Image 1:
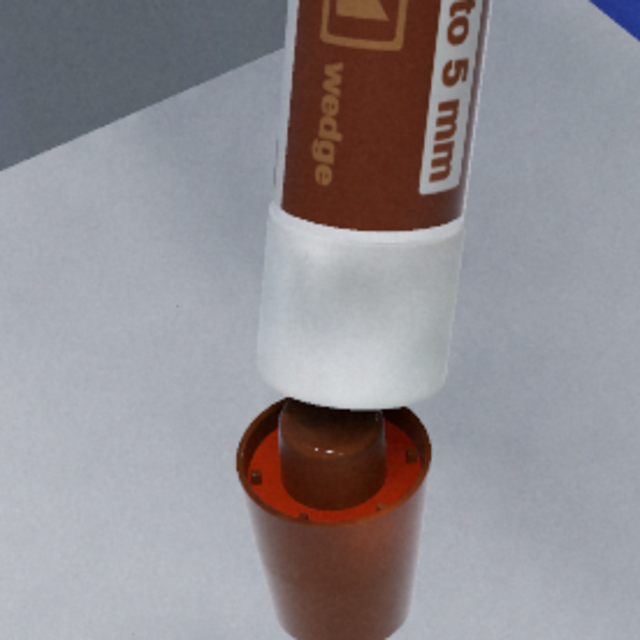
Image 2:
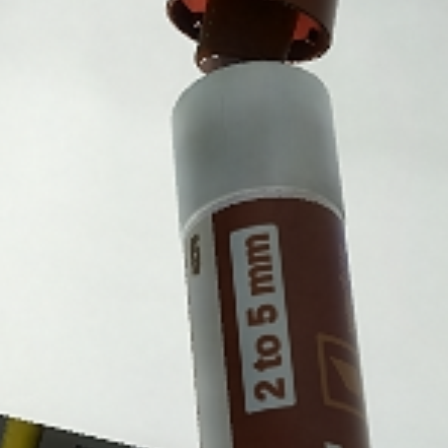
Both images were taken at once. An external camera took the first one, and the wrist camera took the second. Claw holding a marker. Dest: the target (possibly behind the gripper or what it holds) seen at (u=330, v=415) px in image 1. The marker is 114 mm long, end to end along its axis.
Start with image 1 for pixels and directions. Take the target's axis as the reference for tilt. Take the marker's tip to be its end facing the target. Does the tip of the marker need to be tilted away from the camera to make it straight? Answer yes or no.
yes
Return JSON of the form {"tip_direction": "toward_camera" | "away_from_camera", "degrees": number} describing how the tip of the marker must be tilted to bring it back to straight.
{"tip_direction": "away_from_camera", "degrees": 22.1}
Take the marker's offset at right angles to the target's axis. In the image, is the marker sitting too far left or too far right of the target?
Right
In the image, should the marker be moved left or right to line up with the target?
Left
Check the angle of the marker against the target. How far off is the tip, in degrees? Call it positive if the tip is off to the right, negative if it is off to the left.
-8.6°
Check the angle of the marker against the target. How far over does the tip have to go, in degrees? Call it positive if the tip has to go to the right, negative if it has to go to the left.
+8.6°
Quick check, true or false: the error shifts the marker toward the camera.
False
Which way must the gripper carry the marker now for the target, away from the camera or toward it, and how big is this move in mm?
Toward the camera, 2 mm.
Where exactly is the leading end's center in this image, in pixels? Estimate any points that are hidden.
(349, 373)
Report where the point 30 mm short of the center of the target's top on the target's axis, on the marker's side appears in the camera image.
(313, 169)
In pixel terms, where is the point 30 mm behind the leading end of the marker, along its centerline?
(383, 55)
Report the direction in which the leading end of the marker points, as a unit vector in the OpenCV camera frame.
[-0.01, 0.86, 0.51]
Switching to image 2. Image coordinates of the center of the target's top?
(236, 73)
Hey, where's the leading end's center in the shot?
(250, 110)
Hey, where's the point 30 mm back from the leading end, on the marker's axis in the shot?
(274, 350)
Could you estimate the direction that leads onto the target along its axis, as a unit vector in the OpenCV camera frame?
[0.25, -0.96, 0.08]
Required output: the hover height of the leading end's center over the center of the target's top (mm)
4 mm
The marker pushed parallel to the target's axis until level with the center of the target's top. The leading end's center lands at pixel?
(258, 76)
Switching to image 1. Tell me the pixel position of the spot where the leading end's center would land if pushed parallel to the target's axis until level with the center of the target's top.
(351, 402)
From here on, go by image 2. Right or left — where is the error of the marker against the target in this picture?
Right
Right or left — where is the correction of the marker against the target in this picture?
Left
